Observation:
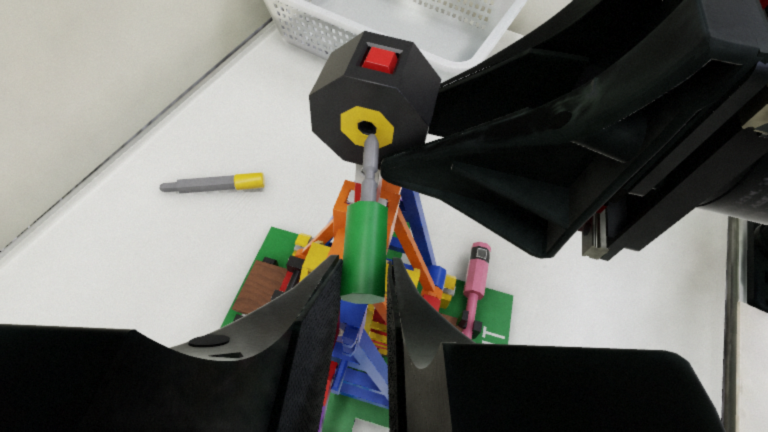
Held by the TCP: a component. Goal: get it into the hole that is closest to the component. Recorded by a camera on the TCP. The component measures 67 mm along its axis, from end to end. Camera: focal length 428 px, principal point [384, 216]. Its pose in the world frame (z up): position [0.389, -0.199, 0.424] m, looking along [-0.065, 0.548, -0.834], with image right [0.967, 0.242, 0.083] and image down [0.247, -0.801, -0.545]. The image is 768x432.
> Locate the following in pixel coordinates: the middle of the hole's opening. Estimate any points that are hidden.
[366, 128]
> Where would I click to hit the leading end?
[372, 135]
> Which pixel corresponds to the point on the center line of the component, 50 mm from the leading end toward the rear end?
[365, 251]
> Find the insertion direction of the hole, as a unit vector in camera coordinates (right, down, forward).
[0.24, -0.81, 0.53]
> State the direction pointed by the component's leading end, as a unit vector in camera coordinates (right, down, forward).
[0.04, -0.91, 0.41]
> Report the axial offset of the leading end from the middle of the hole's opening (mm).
1 mm
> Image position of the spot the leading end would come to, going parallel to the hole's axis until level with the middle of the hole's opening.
[373, 132]
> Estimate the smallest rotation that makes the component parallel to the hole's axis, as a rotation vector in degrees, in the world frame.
[-8, 0, -13]
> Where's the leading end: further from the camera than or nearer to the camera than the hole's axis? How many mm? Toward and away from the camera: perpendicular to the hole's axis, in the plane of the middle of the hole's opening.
further, 1 mm
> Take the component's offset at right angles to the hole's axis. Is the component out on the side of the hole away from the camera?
Yes
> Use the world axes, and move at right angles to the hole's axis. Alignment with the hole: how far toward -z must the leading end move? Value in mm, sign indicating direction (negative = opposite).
-1
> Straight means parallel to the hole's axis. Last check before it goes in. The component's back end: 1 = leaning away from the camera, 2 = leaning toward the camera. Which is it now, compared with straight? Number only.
1
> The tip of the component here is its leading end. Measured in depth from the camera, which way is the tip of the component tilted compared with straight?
Toward the camera
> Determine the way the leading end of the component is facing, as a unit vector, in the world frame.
[-0.22, 0.96, 0.16]
